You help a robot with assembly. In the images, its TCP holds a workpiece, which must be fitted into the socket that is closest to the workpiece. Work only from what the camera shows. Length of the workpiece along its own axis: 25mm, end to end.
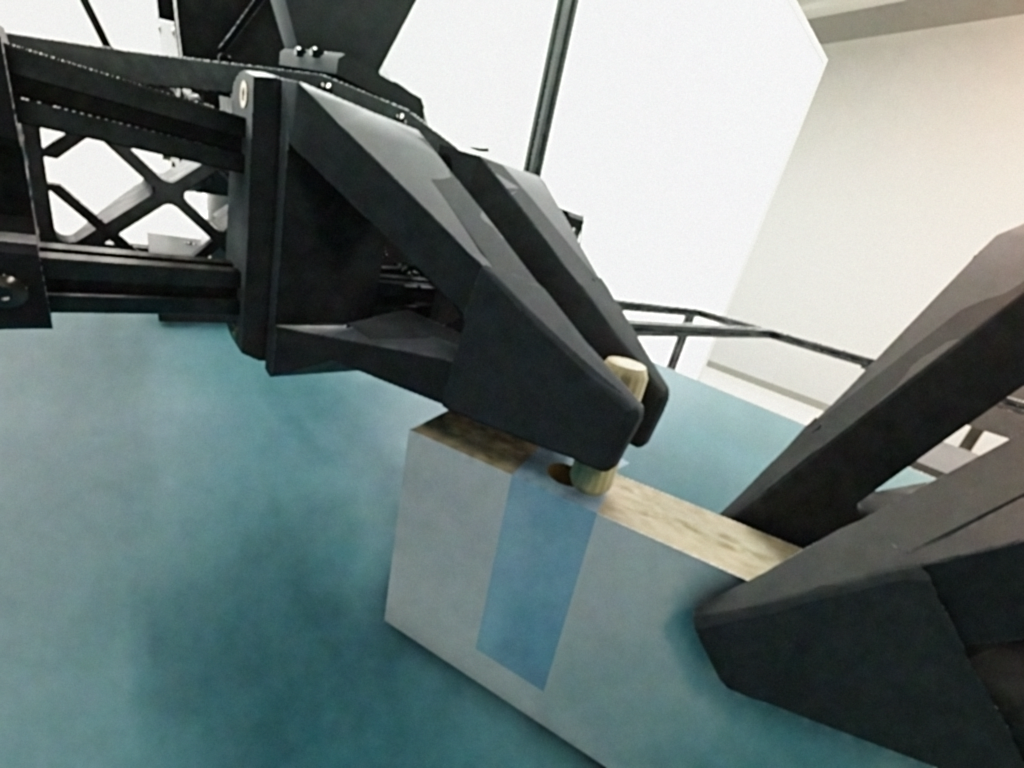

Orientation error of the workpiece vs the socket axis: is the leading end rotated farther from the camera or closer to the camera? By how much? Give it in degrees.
closer, 0.1°

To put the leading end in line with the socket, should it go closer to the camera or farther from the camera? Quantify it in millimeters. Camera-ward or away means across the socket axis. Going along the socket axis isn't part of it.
farther, 1.9 mm

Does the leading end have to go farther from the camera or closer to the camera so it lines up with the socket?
farther
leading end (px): (588, 486)
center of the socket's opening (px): (567, 474)
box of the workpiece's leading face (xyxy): [568, 474, 609, 499]
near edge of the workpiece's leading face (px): (585, 497)
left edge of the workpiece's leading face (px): (568, 479)
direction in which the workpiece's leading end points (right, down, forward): [-0.20, 0.92, 0.33]
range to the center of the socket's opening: 8.2 cm

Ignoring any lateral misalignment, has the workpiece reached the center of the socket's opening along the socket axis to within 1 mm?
yes
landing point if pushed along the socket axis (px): (588, 487)
